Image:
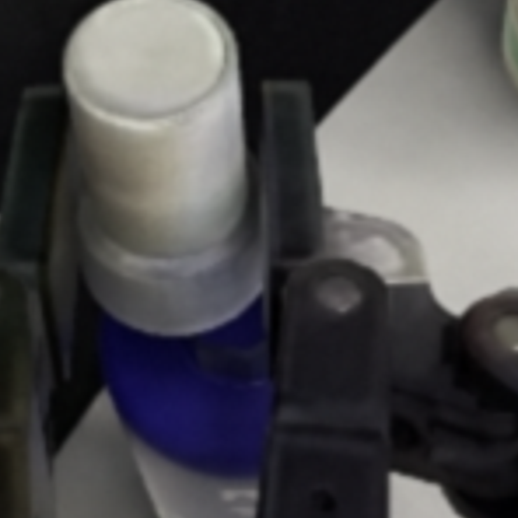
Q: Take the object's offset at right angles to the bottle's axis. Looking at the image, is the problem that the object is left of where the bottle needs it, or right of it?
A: It's left of it.
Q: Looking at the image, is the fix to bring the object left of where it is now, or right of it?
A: The fix is to bring it right.
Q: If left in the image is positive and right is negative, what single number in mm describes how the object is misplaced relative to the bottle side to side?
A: +8.5 mm
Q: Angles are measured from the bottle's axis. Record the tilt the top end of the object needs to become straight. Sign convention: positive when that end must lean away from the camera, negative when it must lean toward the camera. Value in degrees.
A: -8°
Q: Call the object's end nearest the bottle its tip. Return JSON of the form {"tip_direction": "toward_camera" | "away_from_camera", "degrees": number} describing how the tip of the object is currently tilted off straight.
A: {"tip_direction": "toward_camera", "degrees": 8}
